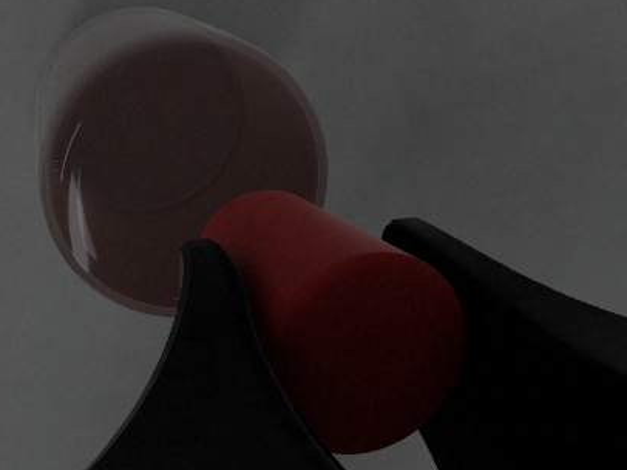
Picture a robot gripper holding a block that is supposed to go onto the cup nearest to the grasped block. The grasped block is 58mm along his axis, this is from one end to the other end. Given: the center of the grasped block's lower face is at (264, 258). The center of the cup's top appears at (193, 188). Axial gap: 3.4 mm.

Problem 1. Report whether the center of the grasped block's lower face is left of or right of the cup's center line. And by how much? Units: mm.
right, 14.1 mm
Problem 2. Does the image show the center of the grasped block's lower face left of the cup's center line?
no
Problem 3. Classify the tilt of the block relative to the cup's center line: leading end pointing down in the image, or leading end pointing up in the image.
down
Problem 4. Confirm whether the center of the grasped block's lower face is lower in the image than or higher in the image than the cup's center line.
lower
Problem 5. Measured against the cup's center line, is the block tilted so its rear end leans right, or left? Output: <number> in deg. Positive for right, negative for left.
-2
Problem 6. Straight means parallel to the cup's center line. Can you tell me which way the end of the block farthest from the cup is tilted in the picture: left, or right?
Left
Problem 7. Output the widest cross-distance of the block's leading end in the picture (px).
141 px
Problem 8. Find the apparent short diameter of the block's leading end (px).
130 px
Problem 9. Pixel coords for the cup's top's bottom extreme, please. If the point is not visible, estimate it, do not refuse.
(189, 318)
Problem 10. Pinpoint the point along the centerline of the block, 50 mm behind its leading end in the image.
(349, 339)
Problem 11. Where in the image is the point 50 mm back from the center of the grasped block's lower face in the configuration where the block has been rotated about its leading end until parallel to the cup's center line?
(357, 379)
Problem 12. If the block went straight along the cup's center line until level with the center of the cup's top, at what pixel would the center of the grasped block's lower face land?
(260, 252)
